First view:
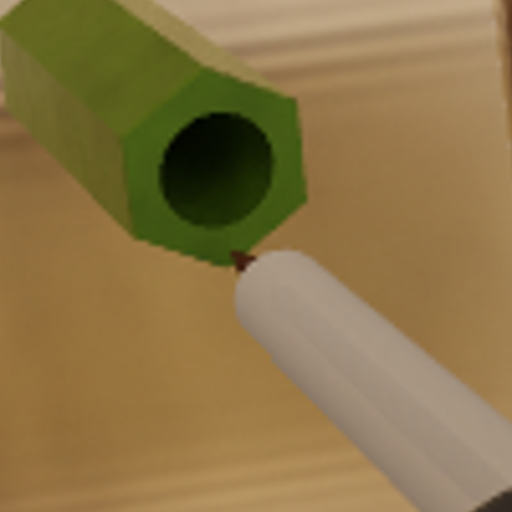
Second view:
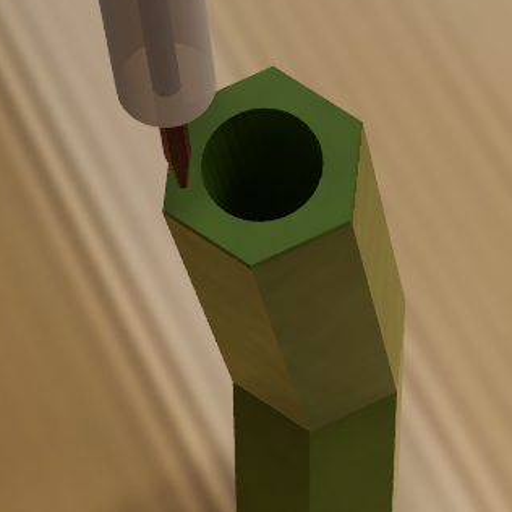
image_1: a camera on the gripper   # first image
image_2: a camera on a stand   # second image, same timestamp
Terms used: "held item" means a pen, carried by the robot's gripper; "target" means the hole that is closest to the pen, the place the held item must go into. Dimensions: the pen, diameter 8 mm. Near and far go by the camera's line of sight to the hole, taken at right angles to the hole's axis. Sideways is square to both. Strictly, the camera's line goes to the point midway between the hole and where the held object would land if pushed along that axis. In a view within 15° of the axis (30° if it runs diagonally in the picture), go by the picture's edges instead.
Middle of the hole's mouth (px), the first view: (217, 170)
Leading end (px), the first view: (234, 254)
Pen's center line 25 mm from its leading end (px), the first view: (312, 326)
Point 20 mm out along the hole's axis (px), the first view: (300, 240)
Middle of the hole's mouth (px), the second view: (262, 164)
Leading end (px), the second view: (182, 184)
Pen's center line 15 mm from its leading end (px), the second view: (167, 91)
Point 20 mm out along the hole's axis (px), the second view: (230, 66)
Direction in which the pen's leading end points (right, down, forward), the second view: [-0.05, 0.40, 0.91]
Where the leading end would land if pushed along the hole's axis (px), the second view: (187, 196)
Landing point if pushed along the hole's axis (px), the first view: (224, 244)

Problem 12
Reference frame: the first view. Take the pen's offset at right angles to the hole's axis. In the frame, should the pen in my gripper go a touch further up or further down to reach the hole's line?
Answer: up

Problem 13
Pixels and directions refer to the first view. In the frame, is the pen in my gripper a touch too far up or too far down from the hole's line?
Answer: down

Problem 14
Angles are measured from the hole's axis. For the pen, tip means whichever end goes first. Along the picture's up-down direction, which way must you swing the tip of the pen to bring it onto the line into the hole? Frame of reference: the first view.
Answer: Upward

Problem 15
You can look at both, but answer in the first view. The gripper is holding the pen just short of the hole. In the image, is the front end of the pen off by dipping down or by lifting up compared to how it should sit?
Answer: down

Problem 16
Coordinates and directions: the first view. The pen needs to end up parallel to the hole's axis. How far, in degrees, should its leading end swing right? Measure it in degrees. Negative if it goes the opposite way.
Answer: -5

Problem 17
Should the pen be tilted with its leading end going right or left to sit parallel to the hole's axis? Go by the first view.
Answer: Left

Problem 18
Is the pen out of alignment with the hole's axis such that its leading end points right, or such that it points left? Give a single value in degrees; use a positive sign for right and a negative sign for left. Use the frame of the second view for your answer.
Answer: -6

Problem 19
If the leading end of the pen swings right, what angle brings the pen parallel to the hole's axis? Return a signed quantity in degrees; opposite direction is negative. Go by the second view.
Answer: 6
